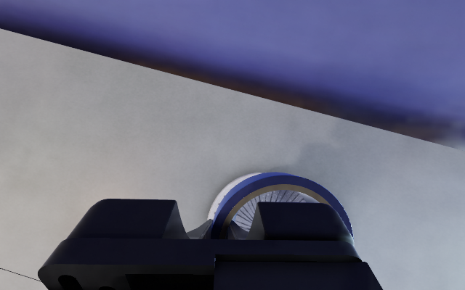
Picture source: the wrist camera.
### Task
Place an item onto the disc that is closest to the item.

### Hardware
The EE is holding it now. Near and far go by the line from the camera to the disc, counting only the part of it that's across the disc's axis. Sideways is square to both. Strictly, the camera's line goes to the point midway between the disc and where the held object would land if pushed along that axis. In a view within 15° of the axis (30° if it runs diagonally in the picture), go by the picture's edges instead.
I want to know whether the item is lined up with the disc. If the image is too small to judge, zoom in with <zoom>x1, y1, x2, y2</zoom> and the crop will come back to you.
<zoom>190, 40, 440, 290</zoom>
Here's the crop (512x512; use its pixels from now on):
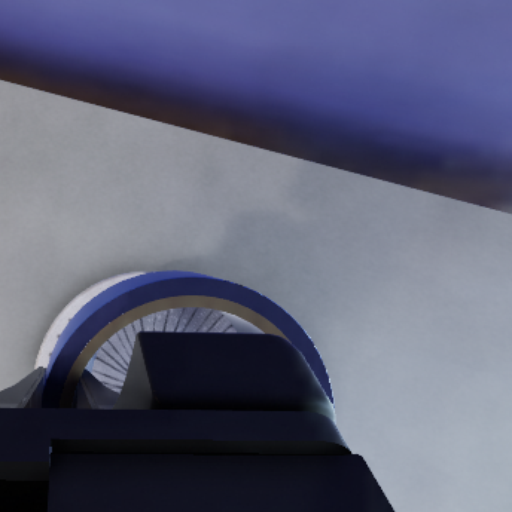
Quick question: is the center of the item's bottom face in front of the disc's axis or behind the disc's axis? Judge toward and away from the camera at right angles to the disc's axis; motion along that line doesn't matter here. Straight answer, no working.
In front
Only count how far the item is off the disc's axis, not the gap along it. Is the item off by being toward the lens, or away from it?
Toward the lens, 1.4 mm.
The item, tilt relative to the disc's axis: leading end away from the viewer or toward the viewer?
Toward
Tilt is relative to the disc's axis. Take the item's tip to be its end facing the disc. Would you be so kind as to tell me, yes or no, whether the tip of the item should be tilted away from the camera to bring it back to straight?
Yes
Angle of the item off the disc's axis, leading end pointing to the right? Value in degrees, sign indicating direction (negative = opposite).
0
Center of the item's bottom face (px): [171, 394]
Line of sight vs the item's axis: 25°
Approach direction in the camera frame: [0.01, 0.14, 0.99]
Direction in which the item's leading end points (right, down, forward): [-0.06, 0.05, 1.00]
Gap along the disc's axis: 21.3 mm
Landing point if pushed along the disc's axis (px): [162, 380]
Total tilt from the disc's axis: 6°
